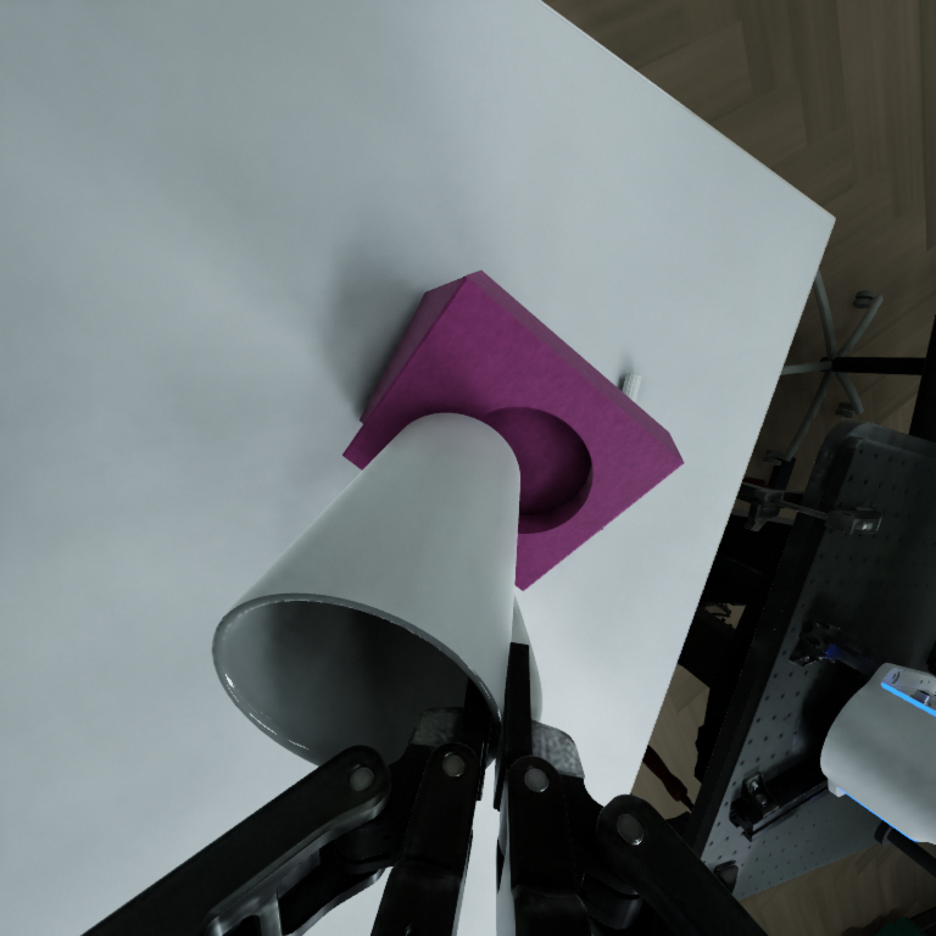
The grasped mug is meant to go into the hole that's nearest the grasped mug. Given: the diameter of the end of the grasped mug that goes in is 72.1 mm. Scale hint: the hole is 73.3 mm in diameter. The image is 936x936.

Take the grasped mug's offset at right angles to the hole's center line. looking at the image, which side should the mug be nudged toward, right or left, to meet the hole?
right

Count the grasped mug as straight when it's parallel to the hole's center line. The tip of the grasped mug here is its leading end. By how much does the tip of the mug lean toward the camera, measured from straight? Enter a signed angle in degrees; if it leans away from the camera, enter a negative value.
2.2°

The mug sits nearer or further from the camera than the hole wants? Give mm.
Further, 10.7 mm.

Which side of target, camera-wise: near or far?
Far.
